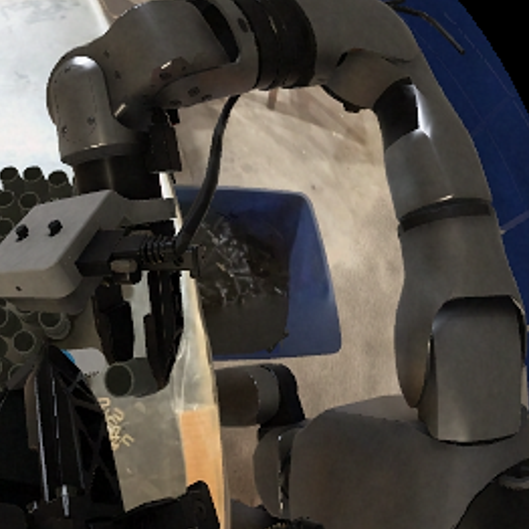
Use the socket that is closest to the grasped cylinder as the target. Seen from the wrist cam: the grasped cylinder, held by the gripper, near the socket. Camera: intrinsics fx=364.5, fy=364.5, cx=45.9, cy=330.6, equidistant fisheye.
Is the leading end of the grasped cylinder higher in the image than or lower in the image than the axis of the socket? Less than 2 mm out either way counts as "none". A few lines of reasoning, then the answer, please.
Leading end at (97, 360), socket at (118, 380)
Gap along the axis ≈ 18.7 mm
Pushed straight in, it lands at (116, 359)
Its miss has a component of 21.1 px toward the top of the picture
Scale that way ≈ 1.72 px/mm
Offset = 21.1 / 1.72 = 12.3 mm
Final answer: higher
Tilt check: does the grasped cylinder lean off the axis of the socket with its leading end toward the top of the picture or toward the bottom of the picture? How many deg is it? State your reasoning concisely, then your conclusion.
Leading end at (97, 360)
50 mm back along its center line: (34, 370)
If it were straight, that would be at (31, 366)
The difference has a component of 4.9 px toward the bottom of the picture
At about 2.29 px/mm, that's 4.9 / 2.29 = 2.1 mm
Its back end leans asin(2.1 / 50) = 2° that way, so its leading end points toward the top of the picture
Final answer: up, 2°
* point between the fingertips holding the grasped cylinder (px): (32, 362)
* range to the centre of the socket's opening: 21.4 cm
